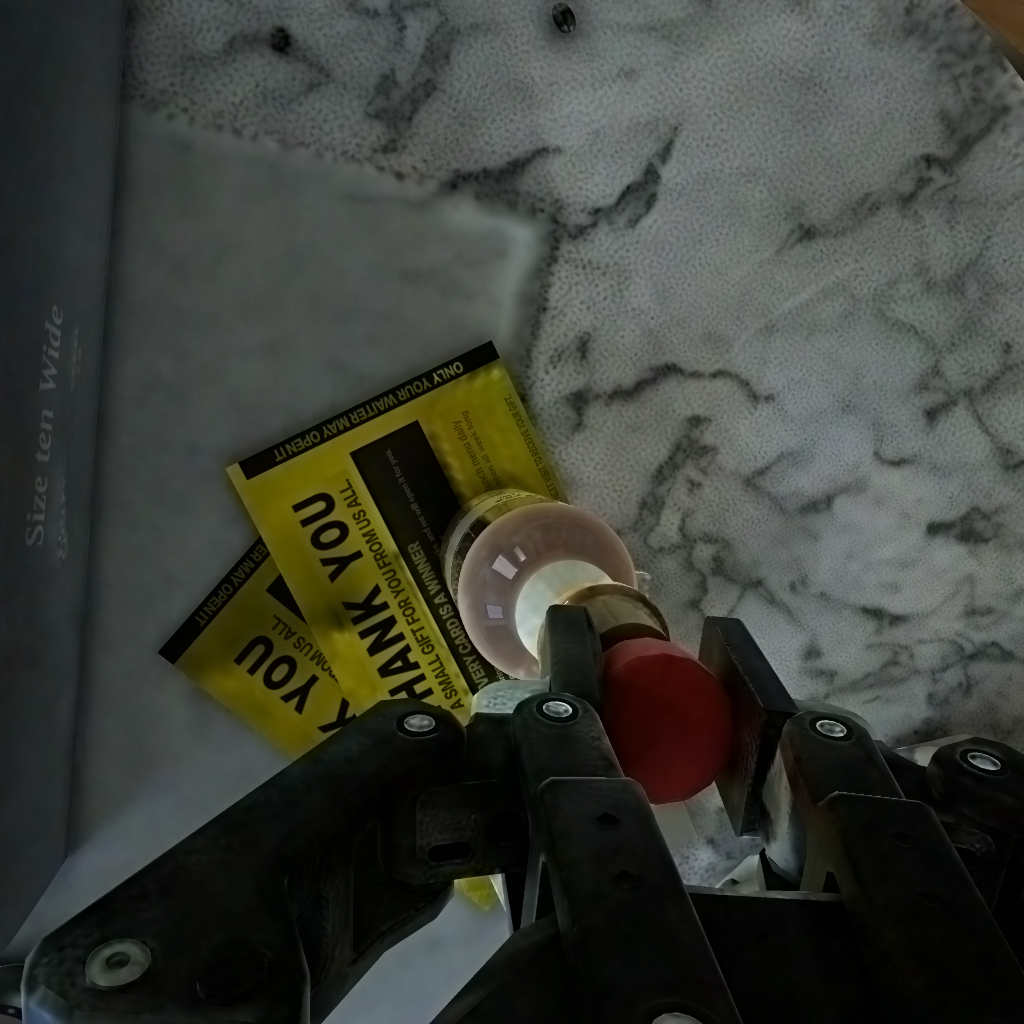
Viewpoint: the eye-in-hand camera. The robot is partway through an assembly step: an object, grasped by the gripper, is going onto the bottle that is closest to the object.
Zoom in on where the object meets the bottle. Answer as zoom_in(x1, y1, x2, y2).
zoom_in(490, 610, 760, 880)
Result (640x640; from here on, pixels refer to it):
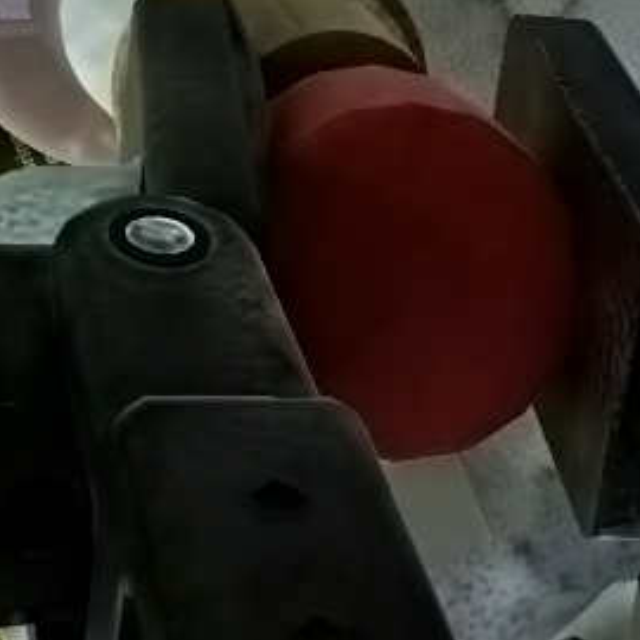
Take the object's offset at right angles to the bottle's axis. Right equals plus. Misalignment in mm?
1.1 mm
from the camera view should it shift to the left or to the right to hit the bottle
to the left
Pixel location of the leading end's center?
[366, 225]
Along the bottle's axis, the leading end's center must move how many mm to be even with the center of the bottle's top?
5.1 mm
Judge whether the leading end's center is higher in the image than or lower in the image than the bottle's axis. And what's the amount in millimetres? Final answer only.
4.4 mm lower
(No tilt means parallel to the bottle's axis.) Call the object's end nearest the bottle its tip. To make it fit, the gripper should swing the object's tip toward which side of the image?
Left
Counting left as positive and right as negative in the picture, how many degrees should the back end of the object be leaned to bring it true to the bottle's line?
-6°
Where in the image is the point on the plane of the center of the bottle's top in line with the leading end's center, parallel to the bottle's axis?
[347, 207]
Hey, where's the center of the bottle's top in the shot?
[333, 149]
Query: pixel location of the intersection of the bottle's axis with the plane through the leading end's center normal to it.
[351, 166]
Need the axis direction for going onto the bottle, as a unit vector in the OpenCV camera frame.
[-0.14, -0.07, 0.99]
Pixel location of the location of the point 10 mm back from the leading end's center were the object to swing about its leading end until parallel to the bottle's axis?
[406, 267]
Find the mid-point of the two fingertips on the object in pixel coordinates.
[350, 112]
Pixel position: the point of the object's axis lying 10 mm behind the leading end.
[392, 265]
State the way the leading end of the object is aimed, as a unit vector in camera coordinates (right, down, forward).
[-0.03, -0.06, 1.00]
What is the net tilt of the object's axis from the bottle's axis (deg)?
6
